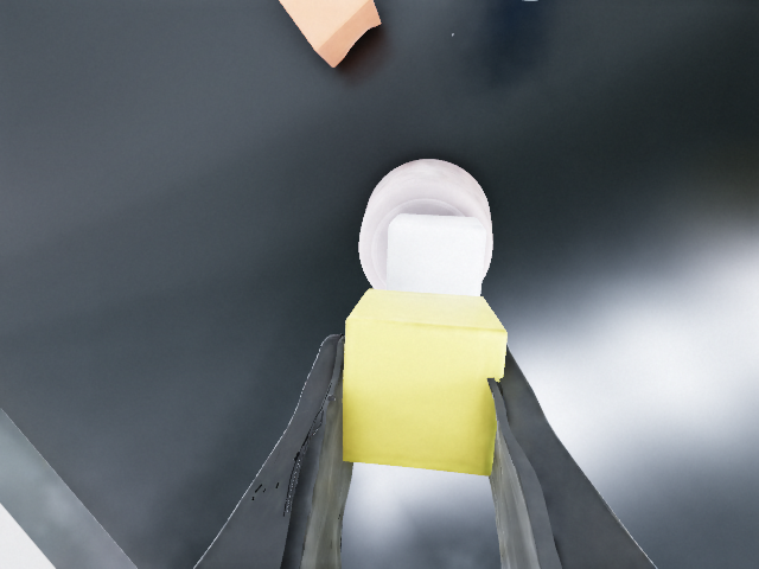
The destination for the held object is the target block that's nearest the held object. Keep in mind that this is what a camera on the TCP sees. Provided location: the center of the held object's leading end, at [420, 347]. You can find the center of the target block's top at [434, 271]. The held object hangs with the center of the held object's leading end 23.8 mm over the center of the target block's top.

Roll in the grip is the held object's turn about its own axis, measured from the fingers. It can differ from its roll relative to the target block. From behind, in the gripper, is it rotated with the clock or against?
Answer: with

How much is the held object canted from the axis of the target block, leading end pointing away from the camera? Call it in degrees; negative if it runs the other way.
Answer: 6

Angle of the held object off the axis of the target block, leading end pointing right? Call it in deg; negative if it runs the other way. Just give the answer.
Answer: -1

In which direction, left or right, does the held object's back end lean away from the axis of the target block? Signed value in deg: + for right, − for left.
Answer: 1

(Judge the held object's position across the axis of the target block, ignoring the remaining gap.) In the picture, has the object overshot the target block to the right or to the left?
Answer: It has overshot to the left.

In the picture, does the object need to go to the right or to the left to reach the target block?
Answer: It needs to go to the right.

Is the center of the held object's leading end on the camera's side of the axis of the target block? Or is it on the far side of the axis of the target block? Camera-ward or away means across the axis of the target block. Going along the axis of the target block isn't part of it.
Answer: Far side

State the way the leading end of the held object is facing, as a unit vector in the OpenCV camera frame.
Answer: [0.11, -0.19, 0.98]

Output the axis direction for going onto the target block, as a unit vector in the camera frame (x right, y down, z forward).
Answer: [0.13, -0.29, 0.95]

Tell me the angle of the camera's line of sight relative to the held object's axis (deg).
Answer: 20 degrees

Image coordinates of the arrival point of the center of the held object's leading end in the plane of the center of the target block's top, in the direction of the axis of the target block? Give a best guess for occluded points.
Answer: [422, 318]

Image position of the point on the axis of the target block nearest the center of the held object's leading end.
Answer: [434, 293]

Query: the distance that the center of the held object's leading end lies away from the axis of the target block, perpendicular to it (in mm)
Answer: 18.1 mm
